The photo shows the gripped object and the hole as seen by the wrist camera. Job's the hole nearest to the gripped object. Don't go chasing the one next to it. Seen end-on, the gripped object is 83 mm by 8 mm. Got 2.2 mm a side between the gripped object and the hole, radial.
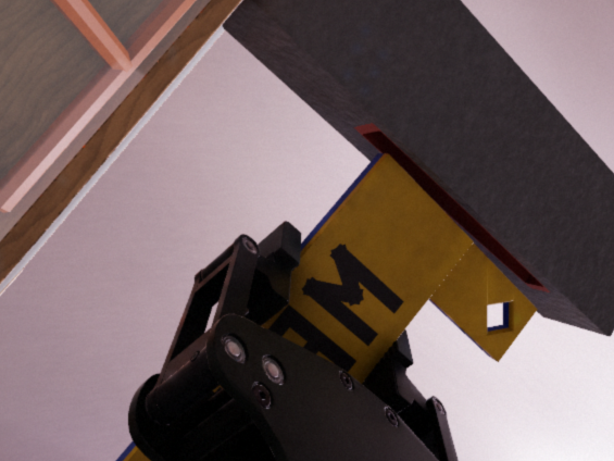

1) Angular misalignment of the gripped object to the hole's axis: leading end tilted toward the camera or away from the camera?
Toward
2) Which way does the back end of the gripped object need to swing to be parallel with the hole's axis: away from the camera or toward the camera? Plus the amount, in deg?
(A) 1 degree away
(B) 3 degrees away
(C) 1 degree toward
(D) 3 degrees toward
D
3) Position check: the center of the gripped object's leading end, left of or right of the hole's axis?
Right
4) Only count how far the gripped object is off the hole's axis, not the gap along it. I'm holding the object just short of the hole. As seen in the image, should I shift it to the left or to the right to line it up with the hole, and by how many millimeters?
To the left, 4.9 mm
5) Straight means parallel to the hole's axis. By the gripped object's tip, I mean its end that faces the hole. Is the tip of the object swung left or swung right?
It's swung right.
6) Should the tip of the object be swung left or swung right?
It should be swung left.
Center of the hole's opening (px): (458, 214)
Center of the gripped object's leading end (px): (463, 235)
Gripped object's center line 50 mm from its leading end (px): (370, 351)
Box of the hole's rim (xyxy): [362, 131, 542, 285]
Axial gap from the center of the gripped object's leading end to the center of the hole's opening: 5.6 mm
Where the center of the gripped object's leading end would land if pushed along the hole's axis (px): (471, 222)
